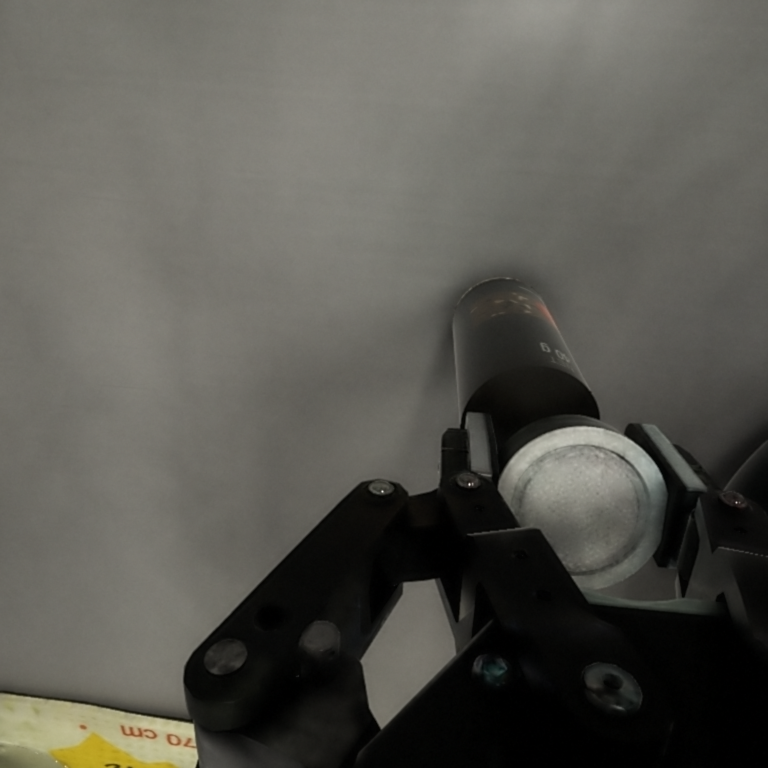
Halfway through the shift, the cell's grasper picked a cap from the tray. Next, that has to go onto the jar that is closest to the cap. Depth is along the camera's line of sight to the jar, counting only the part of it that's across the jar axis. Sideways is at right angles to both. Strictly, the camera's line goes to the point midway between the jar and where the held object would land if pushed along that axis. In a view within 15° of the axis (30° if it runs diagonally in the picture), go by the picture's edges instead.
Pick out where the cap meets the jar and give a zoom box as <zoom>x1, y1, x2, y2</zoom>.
<zoom>310, 330, 670, 690</zoom>
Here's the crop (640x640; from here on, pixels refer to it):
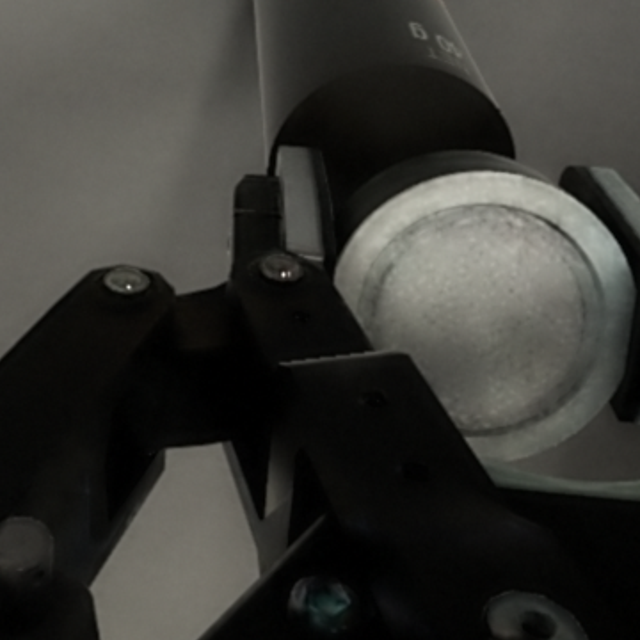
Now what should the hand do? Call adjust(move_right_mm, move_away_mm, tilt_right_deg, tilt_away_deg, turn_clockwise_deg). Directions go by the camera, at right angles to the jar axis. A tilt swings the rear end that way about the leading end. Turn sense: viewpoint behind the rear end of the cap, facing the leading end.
adjust(-4.3, -5.1, -6, 16, 0)
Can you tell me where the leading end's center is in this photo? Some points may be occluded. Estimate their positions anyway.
(455, 288)
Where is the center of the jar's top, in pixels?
(389, 174)
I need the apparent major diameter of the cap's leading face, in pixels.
288 px
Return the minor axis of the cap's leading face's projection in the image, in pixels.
267 px
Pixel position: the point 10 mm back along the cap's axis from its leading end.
(473, 314)
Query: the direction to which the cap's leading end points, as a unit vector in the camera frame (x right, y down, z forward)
[0.07, -0.16, 0.98]
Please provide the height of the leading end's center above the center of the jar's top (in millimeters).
25.9 mm
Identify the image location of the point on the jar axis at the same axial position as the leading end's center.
(416, 267)
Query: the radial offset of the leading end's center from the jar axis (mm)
6.7 mm
